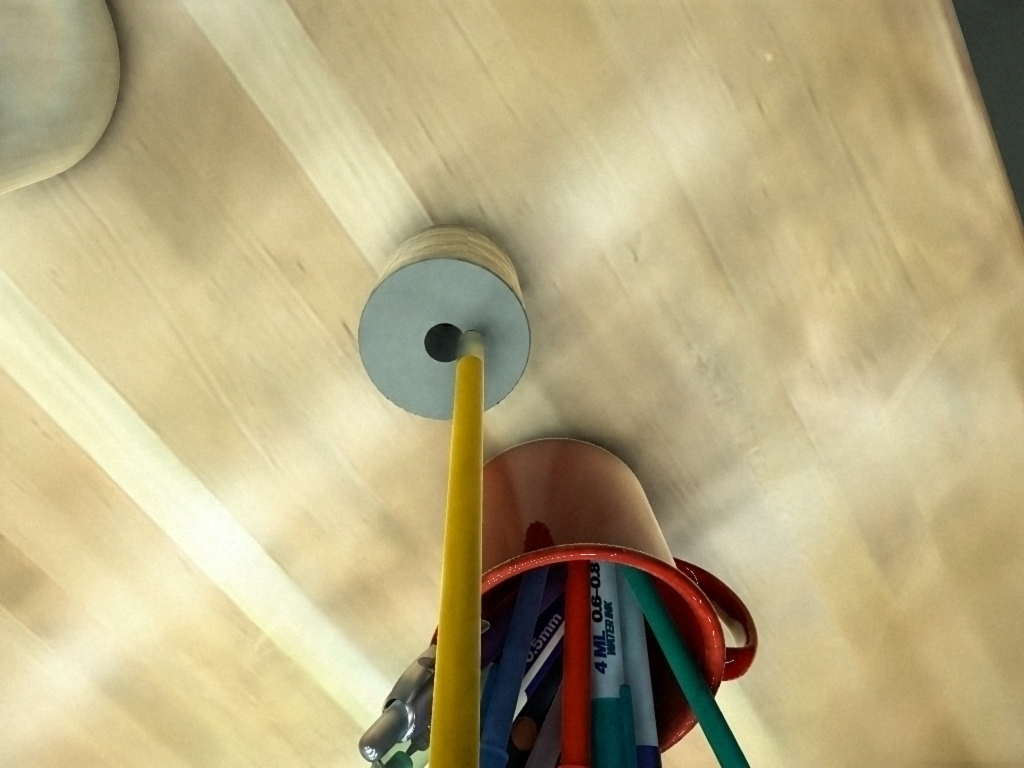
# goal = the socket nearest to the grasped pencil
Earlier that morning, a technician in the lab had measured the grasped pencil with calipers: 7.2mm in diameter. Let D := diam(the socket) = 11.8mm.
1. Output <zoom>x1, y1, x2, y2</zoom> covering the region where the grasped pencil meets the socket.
<zoom>380, 270, 550, 440</zoom>
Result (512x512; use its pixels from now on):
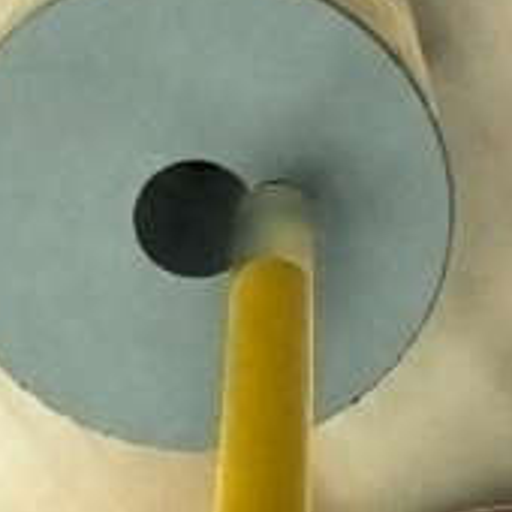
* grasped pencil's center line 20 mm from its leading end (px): [270, 324]
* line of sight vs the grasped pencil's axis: 30.3 deg
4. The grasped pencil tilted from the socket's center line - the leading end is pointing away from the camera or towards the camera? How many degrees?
11.8 deg towards
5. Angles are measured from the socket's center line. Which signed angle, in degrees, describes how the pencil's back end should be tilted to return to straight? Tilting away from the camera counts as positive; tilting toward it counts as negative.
-11.8°
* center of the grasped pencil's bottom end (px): [276, 205]
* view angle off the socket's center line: 19.1 deg
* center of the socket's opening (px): [195, 219]
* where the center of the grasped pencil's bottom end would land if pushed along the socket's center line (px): [275, 194]
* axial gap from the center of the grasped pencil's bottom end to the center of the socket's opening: 3.3 mm
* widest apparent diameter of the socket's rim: 125 px
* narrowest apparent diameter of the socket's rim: 117 px
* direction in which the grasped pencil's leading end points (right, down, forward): [-0.03, -0.56, 0.83]
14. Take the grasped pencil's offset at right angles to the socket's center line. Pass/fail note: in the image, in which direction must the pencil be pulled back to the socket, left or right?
Left
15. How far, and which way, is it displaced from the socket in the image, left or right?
7.4 mm right
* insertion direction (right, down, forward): [-0.06, -0.38, 0.92]
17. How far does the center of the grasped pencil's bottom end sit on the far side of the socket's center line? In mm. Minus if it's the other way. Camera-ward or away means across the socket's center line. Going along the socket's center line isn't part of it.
-2.9
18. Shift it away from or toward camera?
Away
